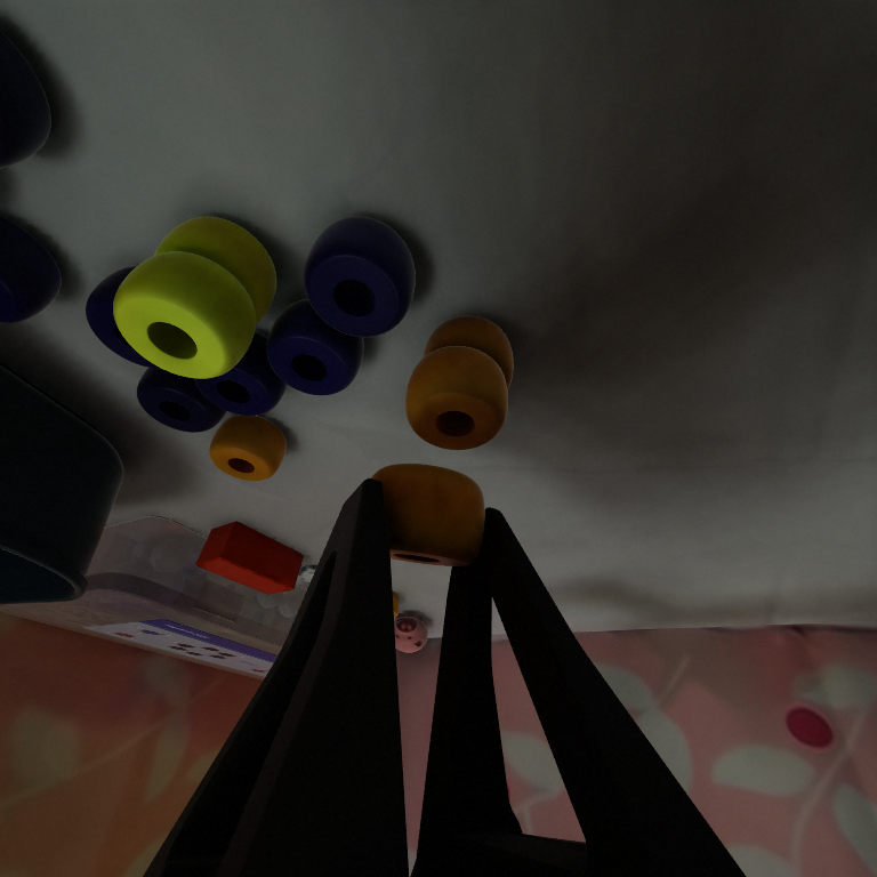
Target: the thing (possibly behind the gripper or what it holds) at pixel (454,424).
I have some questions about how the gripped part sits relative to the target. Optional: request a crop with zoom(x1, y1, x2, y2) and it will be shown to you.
zoom(290, 360, 550, 620)
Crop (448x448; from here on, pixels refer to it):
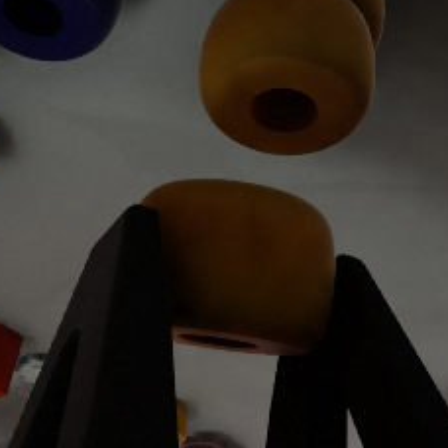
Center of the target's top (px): x=283, y=111
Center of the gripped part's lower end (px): x=237, y=205
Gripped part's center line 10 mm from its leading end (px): x=227, y=276
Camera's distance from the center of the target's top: 11.1 cm
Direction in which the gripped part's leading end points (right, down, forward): [0.13, -0.92, 0.38]
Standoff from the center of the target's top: 1.9 cm
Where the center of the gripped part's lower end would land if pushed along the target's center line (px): x=248, y=106
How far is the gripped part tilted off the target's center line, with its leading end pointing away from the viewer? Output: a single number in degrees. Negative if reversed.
-17
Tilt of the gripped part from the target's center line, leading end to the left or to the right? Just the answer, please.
Right
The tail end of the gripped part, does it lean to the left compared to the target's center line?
Yes
